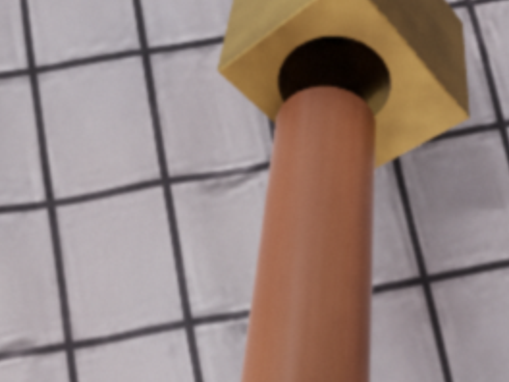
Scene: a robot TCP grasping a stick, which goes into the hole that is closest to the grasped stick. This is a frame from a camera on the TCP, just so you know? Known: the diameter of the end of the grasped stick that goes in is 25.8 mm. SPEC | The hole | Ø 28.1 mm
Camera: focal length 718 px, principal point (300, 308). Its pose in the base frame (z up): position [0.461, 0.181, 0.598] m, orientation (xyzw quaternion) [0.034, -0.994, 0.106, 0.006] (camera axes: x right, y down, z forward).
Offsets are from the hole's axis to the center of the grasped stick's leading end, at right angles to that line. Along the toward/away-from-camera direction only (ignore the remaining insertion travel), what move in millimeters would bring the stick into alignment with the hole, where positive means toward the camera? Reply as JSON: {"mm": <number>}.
{"mm": 10.2}
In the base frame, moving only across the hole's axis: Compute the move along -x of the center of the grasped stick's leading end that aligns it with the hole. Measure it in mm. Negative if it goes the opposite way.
1.2
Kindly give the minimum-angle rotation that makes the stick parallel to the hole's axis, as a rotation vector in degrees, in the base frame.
[0, 0, 0]
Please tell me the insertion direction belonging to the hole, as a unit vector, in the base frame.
[-0.03, -0.93, -0.37]
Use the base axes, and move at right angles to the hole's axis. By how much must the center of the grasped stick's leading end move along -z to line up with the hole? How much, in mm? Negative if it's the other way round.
-9.5
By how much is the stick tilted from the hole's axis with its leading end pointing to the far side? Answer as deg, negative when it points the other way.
0
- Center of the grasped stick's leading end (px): (325, 125)
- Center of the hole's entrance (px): (334, 85)
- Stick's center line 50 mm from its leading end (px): (313, 281)
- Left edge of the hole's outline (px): (277, 80)
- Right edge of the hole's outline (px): (390, 90)
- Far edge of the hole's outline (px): (330, 128)
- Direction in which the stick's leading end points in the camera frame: [0.07, -0.83, 0.56]
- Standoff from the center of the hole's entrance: 3.1 mm
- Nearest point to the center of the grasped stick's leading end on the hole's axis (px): (333, 93)
